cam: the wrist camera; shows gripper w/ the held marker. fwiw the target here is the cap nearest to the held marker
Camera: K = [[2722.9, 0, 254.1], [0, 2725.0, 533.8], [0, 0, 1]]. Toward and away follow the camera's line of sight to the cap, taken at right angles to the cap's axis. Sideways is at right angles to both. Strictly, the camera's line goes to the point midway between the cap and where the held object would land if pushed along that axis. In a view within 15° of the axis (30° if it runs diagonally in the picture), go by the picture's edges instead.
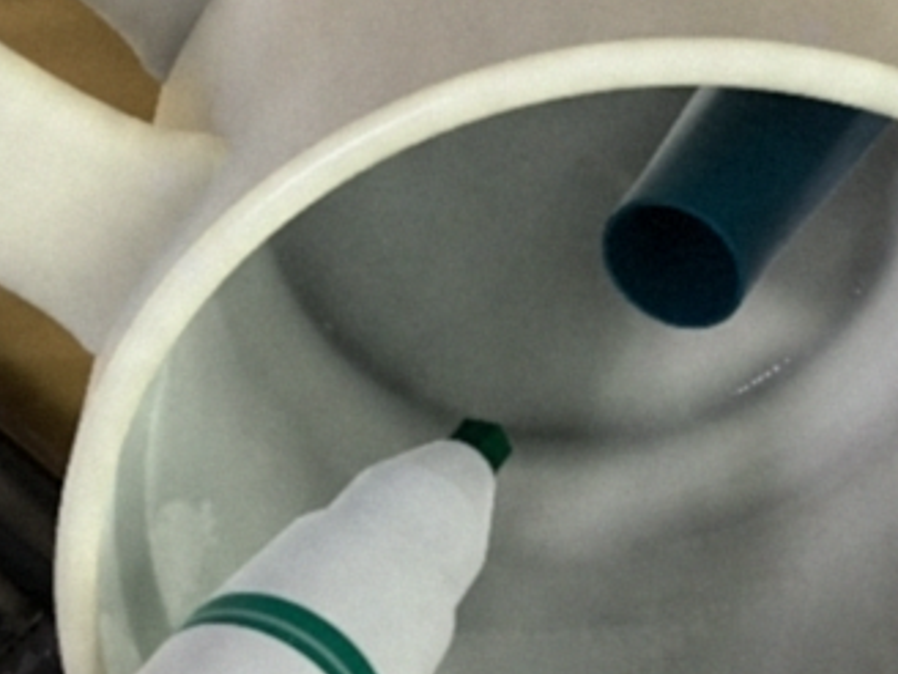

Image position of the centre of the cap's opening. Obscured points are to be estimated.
x=672, y=265
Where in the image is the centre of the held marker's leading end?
x=486, y=428
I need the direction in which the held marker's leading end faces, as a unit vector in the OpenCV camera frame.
[0.47, -0.54, 0.70]
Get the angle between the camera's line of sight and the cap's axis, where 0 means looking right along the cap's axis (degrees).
43°
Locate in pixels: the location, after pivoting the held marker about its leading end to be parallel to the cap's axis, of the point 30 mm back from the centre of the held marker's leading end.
x=303, y=663
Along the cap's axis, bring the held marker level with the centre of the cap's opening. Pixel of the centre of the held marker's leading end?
x=664, y=199
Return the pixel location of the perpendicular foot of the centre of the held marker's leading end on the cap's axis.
x=498, y=494
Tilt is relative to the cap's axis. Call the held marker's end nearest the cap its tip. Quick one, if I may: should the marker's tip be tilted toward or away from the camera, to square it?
Toward
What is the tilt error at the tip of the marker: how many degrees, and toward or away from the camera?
8° away from the camera
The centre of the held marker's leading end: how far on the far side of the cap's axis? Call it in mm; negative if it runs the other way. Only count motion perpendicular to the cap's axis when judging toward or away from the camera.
-6
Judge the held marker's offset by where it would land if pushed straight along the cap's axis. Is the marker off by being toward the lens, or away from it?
Toward the lens, 6 mm.
